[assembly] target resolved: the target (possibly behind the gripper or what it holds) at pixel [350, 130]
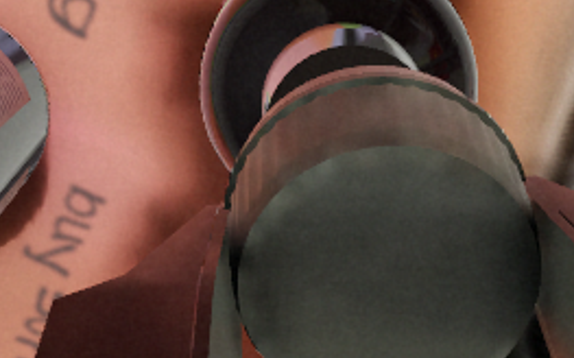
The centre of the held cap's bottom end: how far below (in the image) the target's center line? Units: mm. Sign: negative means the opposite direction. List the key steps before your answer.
Leading end at [371, 193], target at [350, 130]
Gap along the axis ≈ 31.9 mm
Pushed straight on, it lands at [354, 134]
Its miss has a component of 3.2 px toward the bottom of the picture
Scale that way ≈ 7.78 px/mm
Offset = 3.2 / 7.78 = 0.4 mm
Answer: 0.4
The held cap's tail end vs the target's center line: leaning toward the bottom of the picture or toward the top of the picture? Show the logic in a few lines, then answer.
Leading end at [371, 193]
10 mm back along its center line: [380, 239]
If it were straight, that would be at [378, 218]
The difference has a component of 21.5 px toward the bottom of the picture
At about 10.08 px/mm, that's 21.5 / 10.08 = 2.1 mm
Its tail end leans asin(2.1 / 10) = 12° that way, so its leading end points toward the top of the picture
Answer: Down
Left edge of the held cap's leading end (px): [232, 196]
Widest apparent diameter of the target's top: 174 px
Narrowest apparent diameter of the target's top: 167 px
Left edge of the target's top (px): [263, 131]
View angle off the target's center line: 11°
